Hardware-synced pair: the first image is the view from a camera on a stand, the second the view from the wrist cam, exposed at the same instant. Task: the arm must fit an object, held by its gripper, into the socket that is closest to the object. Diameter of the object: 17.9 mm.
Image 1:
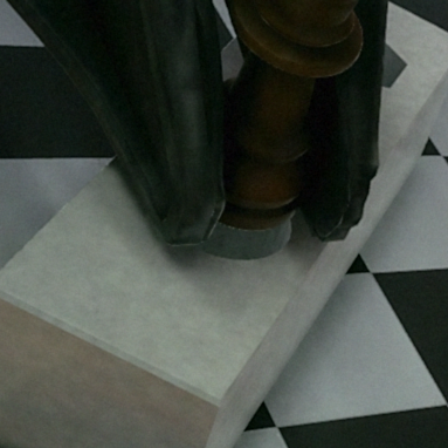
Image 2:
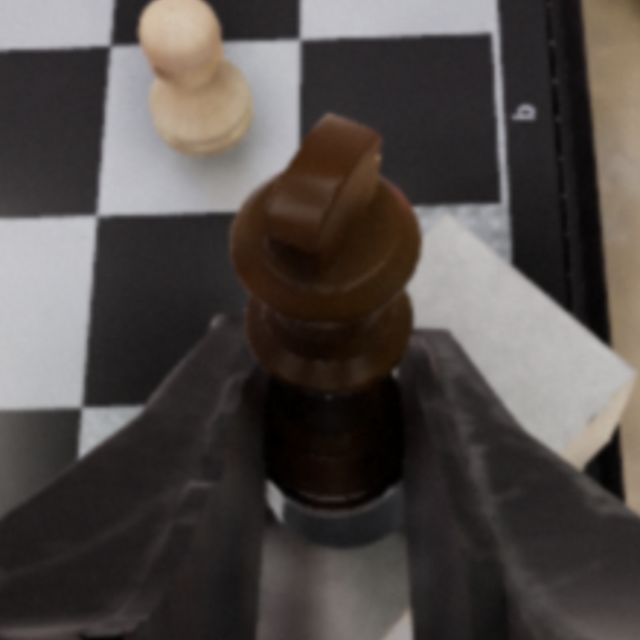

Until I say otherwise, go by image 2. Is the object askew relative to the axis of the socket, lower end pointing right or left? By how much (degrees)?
5 deg left
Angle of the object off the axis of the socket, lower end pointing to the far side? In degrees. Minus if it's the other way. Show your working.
If it were straight, the object would be seen about 17° from end-on
It's seen about 25° from end-on
Its top leans 25 - 17 = 8° to the far side, so its lower end points to the near side
So: -8
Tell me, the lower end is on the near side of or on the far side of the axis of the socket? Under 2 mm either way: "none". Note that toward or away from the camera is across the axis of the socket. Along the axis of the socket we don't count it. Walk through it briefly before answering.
Image 2: lower end at (334,451), socket at (343,468)
Image 1: lower end at (239,185), socket at (224,212)
Let g be the gap along the axis, d the offset away from image 2's camera, and s the offset to the right in image 2
s ≈ -0.5 mm
In image 2 it looks 2.2 mm out along the axis: 0.28 g + 0.96 d + 0.01 s = 2.2
In image 1 it looks 4.2 mm out along the axis: 0.79 g - 0.44 d - 0.43 s = 4.2
Solving: g = 5.4 mm, d = 0.7 mm
So: none
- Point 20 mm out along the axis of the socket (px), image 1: (258,97)
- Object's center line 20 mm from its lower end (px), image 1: (276,82)
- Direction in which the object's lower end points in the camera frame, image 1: [-0.39, 0.51, 0.77]
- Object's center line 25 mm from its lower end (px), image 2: (330,345)
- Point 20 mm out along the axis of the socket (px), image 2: (331,417)
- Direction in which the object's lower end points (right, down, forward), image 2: [-0.01, 0.51, 0.86]
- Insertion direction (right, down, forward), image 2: [0.04, 0.38, 0.92]
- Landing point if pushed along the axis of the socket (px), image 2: (338,464)
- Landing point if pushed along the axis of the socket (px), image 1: (230,214)
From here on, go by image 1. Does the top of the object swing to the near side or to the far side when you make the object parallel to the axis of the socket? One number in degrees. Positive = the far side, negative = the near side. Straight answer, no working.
+9
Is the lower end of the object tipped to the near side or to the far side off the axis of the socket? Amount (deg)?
9 deg to the far side
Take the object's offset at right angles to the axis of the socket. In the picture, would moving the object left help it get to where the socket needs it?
Yes
